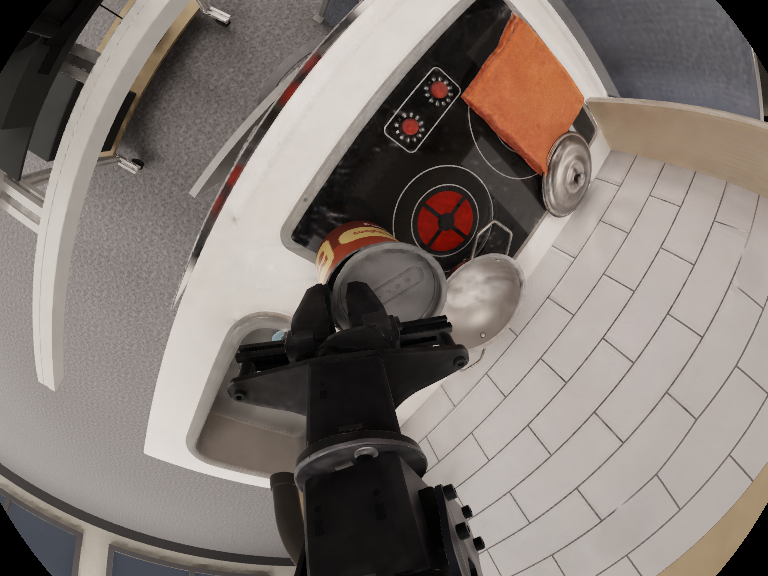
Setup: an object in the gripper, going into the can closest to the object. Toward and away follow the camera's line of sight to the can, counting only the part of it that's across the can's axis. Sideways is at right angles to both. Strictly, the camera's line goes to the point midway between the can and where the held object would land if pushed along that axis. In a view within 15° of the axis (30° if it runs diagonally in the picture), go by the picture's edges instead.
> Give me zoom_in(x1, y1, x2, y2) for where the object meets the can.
zoom_in(280, 180, 490, 390)
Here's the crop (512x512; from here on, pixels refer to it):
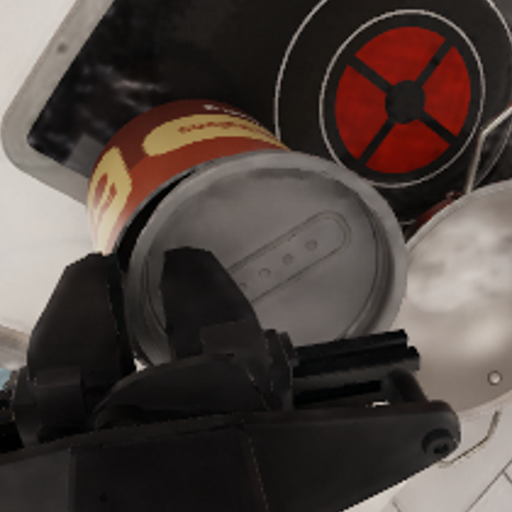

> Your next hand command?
Tilt the object's tail end 6 degrees right and 4 degrees away from the camera, pivoting on its leading end. Shift the object 0.7 cm left and 0.2 cm away from the camera. Then guide it straight in.

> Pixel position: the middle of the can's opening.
(236, 280)

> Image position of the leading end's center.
(263, 270)

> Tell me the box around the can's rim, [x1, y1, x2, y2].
[109, 159, 353, 383]

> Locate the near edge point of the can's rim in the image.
(173, 181)

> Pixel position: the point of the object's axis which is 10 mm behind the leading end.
(271, 290)

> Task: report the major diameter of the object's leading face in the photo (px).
255 px

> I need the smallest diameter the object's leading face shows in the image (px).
222 px

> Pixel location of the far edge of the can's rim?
(289, 362)

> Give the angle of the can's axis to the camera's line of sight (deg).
33 degrees

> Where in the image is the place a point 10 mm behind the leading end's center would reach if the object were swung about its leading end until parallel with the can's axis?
(277, 290)

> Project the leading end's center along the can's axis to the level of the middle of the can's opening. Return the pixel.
(256, 260)
